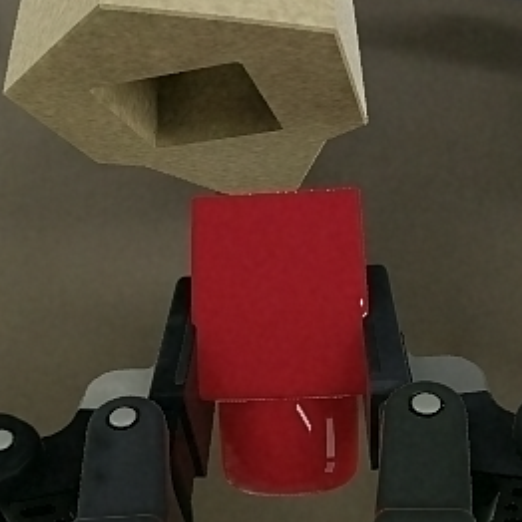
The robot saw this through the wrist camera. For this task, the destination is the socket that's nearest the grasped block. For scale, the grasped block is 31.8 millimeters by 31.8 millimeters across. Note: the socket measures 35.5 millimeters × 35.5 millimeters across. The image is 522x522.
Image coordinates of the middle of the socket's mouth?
(191, 111)
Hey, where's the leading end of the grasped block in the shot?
(280, 214)
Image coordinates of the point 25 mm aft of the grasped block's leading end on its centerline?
(285, 332)
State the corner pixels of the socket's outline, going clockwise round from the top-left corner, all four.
(87, 89), (240, 61), (284, 129), (154, 148)
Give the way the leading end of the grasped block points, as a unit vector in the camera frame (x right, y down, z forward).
[-0.04, -0.91, 0.41]
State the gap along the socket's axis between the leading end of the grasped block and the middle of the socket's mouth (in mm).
26.7 mm
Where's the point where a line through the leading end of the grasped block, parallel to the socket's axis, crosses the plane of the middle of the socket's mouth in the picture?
(275, 100)
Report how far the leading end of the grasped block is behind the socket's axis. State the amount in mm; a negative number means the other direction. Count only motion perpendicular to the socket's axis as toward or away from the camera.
-4.8
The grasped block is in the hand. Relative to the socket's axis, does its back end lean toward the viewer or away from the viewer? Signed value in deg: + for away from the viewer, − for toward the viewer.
+1.3
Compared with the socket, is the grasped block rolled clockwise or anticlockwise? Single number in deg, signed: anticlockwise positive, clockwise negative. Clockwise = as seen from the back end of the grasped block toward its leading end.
-10.2
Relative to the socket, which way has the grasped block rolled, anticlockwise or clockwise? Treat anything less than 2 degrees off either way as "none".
clockwise
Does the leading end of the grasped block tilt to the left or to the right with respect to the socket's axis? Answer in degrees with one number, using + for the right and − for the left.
+0.3
